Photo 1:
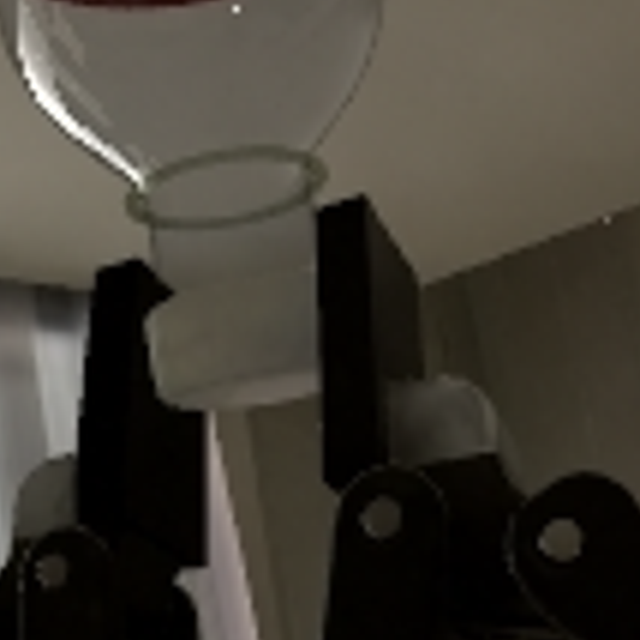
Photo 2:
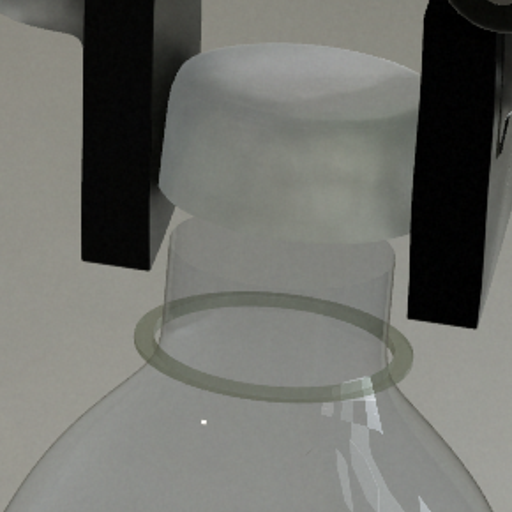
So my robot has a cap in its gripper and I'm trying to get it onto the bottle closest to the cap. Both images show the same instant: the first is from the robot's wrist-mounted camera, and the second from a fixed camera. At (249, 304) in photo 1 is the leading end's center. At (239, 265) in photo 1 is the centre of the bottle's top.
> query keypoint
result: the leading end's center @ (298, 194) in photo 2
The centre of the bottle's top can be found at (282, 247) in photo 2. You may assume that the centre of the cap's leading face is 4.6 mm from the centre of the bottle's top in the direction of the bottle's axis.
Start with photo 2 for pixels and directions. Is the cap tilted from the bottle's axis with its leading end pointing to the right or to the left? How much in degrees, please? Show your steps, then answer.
Leading end at (298, 194)
10 mm back along its center line: (308, 98)
If it were straight, that would be at (307, 98)
The difference has a component of 1.3 px to the right
At about 10.22 px/mm, that's 1.3 / 10.22 = 0.1 mm
Its back end leans asin(0.1 / 10) = 1° that way, so its leading end points to the left
So: Left, 1°

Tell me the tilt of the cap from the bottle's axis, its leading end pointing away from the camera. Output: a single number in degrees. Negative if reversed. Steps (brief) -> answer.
Leading end at (298, 194)
10 mm back along its center line: (308, 98)
If it were straight, that would be at (307, 98)
The difference has a component of 0.3 px further from the camera
At about 3.31 px/mm, that's 0.3 / 3.31 = 0.1 mm
Its back end leans asin(0.1 / 10) = 1° that way, so its leading end points nearer to the camera
So: -1

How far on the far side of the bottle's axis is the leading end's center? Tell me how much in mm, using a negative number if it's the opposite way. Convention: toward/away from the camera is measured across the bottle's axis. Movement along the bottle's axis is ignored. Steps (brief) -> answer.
Photo 2: leading end at (298, 194), bottle at (282, 247)
Photo 1: leading end at (249, 304), bottle at (239, 265)
Let g be the gap along the axis, d the offset away from photo 2's camera, and s the offset to the right in photo 2
s ≈ 1.2 mm
In photo 2 it looks 5.3 mm out along the axis: 0.94 g + 0.35 d = 5.3
In photo 1 it looks 0.5 mm across the axis (right is positive): 0.52 d - 0.85 s = 0.5
Solving: g = 4.5 mm, d = 2.9 mm
So: 2.9
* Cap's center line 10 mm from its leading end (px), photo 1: (261, 377)
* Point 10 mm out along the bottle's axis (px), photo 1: (251, 338)
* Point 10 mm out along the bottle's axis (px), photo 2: (290, 151)
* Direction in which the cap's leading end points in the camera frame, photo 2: [-0.09, 0.93, 0.35]
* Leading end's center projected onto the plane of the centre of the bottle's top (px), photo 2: (294, 238)
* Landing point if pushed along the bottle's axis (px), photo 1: (244, 271)

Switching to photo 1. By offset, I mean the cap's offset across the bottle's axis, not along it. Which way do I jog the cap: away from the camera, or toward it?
toward

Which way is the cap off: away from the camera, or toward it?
away
